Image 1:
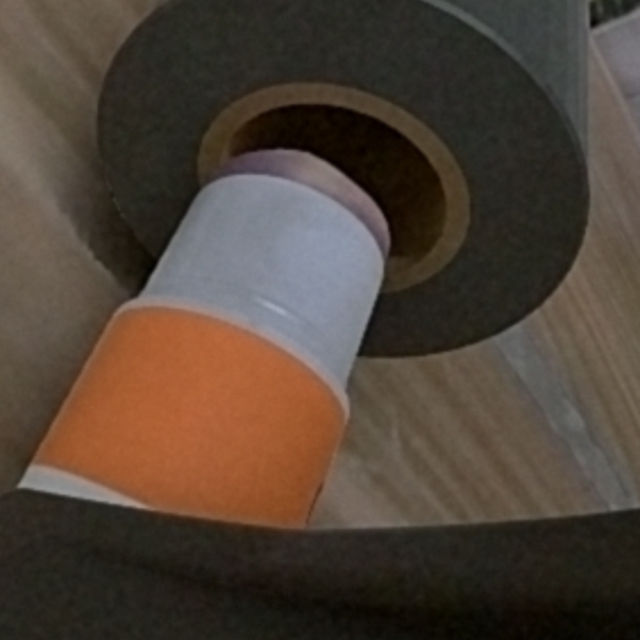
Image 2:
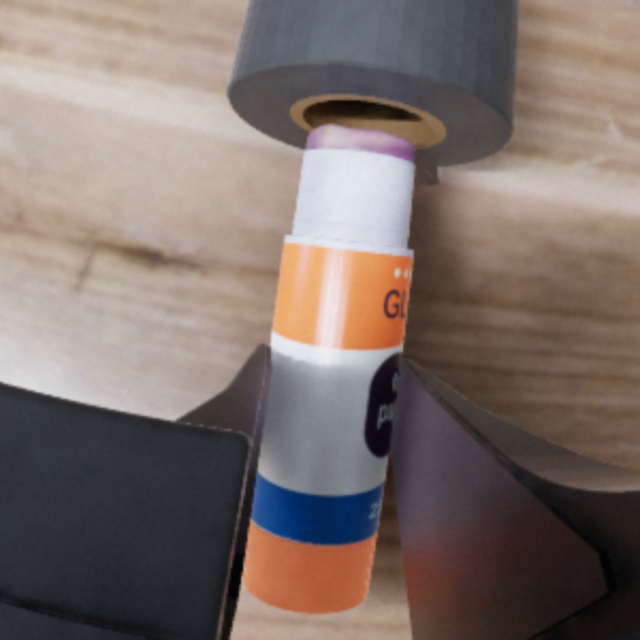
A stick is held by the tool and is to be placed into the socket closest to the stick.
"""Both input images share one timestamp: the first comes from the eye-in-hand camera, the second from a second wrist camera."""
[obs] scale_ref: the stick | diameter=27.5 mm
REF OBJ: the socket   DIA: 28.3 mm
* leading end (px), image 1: (301, 209)
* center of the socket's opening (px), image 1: (330, 198)
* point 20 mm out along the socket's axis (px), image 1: (286, 324)
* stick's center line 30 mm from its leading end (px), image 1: (206, 419)
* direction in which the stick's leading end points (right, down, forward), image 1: [0.37, -0.70, 0.61]
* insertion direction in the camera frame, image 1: [0.31, -0.63, 0.71]
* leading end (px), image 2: (362, 134)
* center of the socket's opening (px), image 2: (367, 125)
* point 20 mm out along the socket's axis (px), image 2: (354, 215)
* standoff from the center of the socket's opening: 1.0 mm
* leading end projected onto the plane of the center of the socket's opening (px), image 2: (362, 130)
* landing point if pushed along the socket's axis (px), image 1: (303, 204)

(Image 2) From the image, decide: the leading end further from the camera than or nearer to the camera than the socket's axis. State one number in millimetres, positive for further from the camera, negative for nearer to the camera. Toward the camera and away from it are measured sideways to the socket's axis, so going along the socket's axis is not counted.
3.7

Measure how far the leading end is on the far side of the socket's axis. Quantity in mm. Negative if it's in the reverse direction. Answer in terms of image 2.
3.7

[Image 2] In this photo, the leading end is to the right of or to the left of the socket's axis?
left

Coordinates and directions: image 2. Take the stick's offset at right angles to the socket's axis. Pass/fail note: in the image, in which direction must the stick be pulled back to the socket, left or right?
Right

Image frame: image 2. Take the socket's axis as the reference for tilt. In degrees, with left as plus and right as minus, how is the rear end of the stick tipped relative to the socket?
-2°

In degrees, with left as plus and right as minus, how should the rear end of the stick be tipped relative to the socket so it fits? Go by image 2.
+2°

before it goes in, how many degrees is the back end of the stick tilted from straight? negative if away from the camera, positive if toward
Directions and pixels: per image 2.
-8°

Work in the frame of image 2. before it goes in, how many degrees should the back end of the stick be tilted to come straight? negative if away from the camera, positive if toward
+8°

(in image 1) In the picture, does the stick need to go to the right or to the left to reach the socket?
It needs to go to the right.
